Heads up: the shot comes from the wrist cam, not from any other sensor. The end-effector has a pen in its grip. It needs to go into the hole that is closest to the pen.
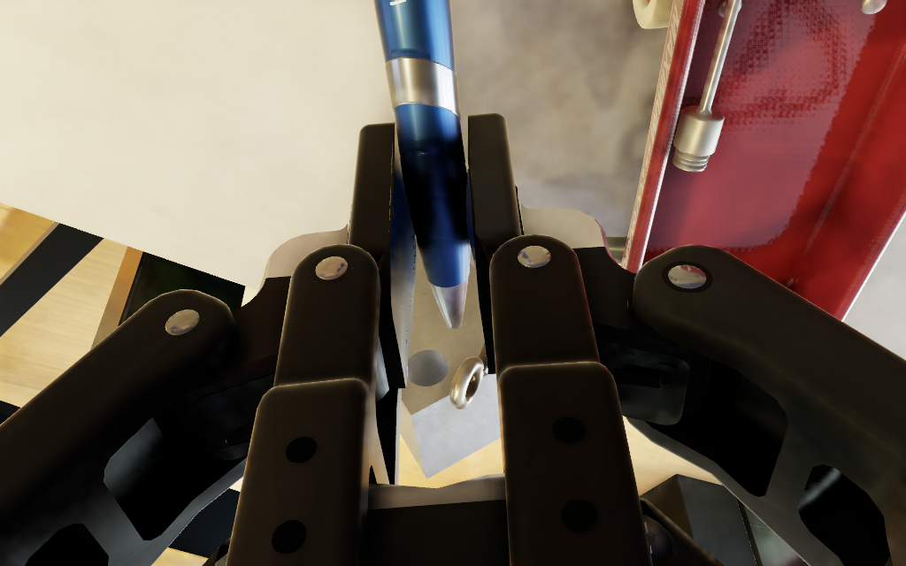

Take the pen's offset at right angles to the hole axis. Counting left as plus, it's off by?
-8 mm

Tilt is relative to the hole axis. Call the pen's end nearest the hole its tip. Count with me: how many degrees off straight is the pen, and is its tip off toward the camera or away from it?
6 degrees, toward the camera.

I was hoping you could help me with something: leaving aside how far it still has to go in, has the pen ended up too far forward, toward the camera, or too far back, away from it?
forward

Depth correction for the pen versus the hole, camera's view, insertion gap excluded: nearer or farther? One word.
farther

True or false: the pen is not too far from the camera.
True
